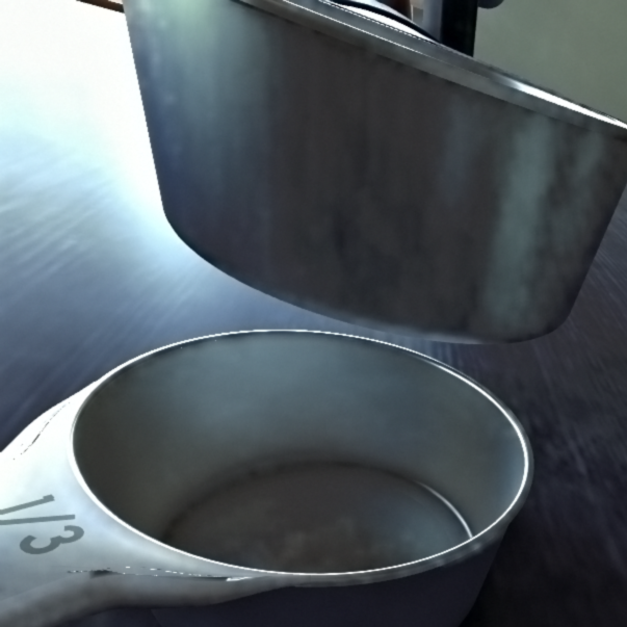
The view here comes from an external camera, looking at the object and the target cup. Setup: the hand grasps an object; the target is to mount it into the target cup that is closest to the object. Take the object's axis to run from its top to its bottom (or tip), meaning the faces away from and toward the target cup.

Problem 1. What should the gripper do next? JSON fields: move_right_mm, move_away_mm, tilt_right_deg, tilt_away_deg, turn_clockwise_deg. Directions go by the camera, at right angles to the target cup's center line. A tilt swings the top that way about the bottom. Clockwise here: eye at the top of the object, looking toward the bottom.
{"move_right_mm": -7.9, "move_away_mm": -9.4, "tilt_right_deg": -4, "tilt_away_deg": -1, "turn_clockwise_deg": 0}
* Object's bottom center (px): (388, 260)
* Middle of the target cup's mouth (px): (328, 423)
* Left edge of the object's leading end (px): (171, 207)
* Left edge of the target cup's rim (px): (86, 403)
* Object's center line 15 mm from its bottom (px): (404, 140)
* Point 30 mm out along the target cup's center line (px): (327, 211)
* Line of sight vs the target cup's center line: 57°
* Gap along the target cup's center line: 22.6 mm
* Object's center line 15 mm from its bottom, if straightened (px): (396, 138)
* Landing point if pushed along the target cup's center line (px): (380, 397)
